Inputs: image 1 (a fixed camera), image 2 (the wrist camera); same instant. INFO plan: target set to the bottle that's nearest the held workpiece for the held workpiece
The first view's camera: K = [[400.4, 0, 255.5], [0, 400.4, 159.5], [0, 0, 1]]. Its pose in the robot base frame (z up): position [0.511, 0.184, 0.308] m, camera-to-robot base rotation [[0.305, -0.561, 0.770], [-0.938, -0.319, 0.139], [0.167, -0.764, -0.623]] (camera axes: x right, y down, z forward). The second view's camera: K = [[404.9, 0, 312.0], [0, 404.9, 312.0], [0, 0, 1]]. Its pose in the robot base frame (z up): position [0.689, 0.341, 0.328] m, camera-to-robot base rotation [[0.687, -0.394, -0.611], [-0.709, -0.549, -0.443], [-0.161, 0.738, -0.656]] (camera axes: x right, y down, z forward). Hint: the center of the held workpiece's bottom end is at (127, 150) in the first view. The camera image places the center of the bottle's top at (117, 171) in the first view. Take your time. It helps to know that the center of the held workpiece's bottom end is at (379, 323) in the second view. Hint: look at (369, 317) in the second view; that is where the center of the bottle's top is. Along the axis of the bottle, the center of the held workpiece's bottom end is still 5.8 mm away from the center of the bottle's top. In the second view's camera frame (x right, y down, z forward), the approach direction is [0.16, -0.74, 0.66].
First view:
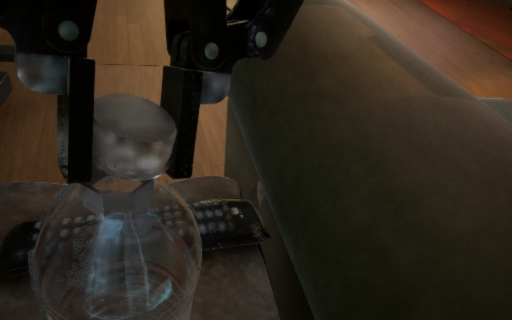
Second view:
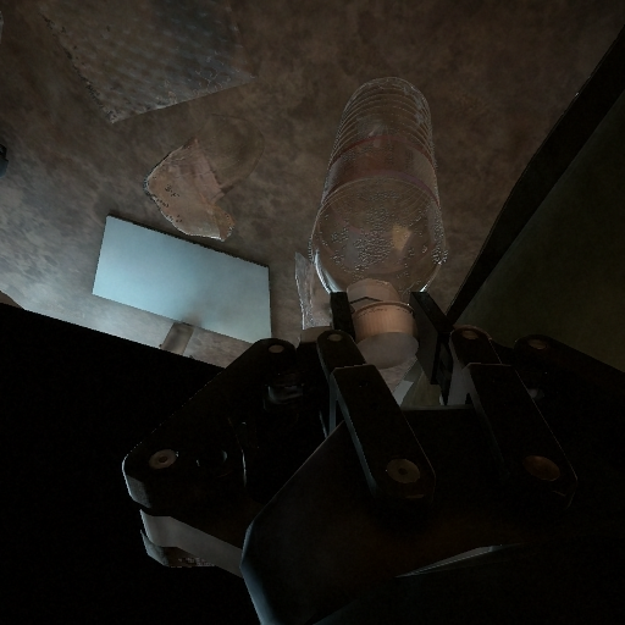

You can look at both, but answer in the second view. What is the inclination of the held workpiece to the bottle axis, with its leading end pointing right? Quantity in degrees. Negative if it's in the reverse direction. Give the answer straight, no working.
-14.1

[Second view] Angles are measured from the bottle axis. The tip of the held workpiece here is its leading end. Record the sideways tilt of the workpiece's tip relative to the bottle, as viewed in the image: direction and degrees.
Left, 14.1°

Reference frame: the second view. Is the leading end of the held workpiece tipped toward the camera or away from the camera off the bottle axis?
toward

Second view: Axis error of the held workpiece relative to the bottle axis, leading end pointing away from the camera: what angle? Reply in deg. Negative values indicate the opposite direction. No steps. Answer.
-3.8

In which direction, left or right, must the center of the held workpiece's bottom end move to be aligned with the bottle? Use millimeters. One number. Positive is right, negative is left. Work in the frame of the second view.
-4

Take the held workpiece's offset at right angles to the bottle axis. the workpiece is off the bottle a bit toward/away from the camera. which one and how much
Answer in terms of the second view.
toward, 3 mm

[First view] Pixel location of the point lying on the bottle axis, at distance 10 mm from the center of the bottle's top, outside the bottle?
(115, 148)

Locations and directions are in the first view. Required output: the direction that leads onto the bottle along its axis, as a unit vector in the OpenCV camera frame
[-0.17, 0.76, 0.62]

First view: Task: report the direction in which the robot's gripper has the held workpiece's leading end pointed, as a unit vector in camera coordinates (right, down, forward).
[-0.40, 0.75, 0.53]

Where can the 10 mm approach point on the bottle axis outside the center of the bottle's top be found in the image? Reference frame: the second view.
(367, 335)

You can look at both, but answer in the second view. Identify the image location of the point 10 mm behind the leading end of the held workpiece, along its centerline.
(383, 343)

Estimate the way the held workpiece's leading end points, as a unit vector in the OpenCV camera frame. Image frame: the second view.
[-0.09, -0.78, 0.62]

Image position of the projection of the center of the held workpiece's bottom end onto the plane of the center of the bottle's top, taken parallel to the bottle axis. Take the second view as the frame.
(379, 313)

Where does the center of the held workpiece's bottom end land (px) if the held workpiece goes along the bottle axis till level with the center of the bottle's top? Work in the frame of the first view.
(128, 163)

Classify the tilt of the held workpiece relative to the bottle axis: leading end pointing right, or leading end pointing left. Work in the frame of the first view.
left

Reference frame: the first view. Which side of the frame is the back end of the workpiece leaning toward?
Right
